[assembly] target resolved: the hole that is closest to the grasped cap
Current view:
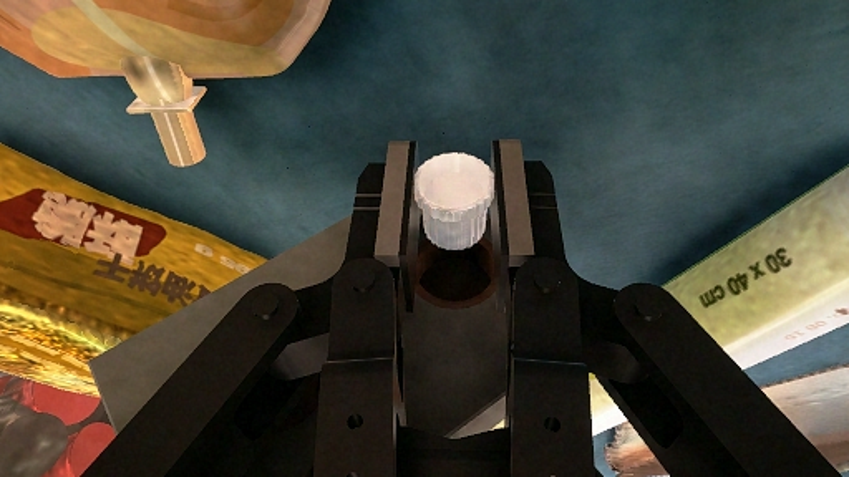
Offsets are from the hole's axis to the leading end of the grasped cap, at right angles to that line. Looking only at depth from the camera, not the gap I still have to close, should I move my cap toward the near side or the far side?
Toward the near side.
